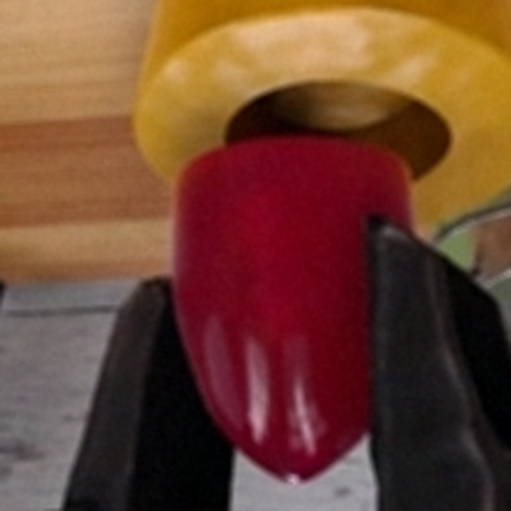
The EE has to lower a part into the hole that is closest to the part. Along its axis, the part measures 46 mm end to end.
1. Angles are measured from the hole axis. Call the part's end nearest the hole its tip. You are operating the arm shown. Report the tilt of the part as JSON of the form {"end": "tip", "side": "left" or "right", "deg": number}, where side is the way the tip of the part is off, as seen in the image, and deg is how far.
{"end": "tip", "side": "left", "deg": 5}
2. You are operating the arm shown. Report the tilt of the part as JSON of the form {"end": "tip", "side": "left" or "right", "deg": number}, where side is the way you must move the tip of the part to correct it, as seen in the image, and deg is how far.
{"end": "tip", "side": "right", "deg": 5}
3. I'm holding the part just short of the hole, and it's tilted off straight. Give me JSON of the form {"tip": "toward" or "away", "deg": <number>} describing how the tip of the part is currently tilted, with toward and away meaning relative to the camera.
{"tip": "toward", "deg": 7}
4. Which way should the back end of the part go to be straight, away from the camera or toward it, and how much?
Toward the camera, 7 degrees.
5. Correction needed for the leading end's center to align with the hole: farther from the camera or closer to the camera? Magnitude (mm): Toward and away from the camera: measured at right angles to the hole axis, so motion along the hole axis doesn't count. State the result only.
3.3 mm farther
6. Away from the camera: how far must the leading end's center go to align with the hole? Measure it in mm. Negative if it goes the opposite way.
3.3
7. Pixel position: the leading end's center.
[291, 186]
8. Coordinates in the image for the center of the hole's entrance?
[336, 149]
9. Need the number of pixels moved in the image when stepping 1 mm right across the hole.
5.2
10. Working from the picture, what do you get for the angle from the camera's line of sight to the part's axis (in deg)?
68
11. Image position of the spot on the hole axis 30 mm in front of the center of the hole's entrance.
[335, 305]
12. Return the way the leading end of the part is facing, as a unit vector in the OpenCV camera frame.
[-0.06, -0.87, 0.49]
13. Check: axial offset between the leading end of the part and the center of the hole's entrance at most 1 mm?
No
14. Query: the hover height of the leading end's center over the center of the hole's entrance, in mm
10.0
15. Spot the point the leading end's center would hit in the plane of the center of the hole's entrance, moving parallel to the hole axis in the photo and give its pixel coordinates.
[294, 139]
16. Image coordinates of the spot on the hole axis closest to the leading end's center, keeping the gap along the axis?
[336, 196]
